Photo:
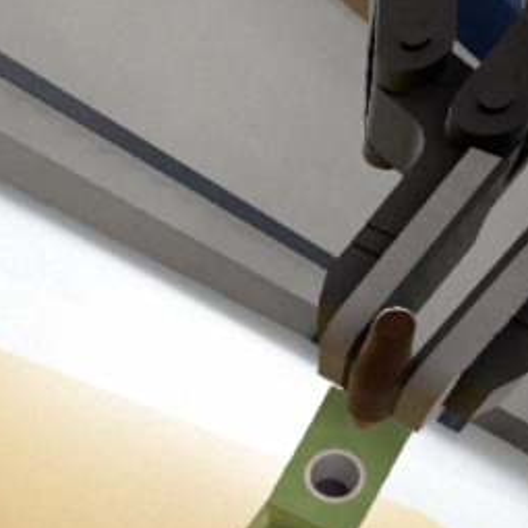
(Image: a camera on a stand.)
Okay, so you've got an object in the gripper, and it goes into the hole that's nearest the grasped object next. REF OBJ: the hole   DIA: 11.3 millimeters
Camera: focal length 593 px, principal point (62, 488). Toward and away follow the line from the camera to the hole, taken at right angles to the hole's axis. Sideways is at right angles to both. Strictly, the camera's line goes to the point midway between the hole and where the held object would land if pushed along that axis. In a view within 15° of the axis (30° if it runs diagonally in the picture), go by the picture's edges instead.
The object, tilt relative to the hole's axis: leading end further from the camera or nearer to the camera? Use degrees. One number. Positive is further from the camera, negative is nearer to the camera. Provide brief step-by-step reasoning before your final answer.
Leading end at (366, 419)
30 mm back along its center line: (384, 360)
If it were straight, that would be at (386, 359)
The difference has a component of 2.1 px nearer to the camera
At about 5.81 px/mm, that's 2.1 / 5.81 = 0.4 mm
Its tail end leans asin(0.4 / 30) = 1° that way, so its leading end points further from the camera
So: 1
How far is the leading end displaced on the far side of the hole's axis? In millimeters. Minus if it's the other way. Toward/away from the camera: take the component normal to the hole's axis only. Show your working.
Leading end at (366, 419), hole at (334, 475)
Gap along the axis ≈ 24.1 mm
Pushed straight in, it lands at (355, 451)
Its miss has a component of 28.5 px further from the camera
Scale that way ≈ 3.94 px/mm
Offset = 28.5 / 3.94 = 7.2 mm
So: 7.2
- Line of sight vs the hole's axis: 14°
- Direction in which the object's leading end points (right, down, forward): [0.37, 0.21, 0.91]
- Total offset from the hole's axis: 7.9 mm
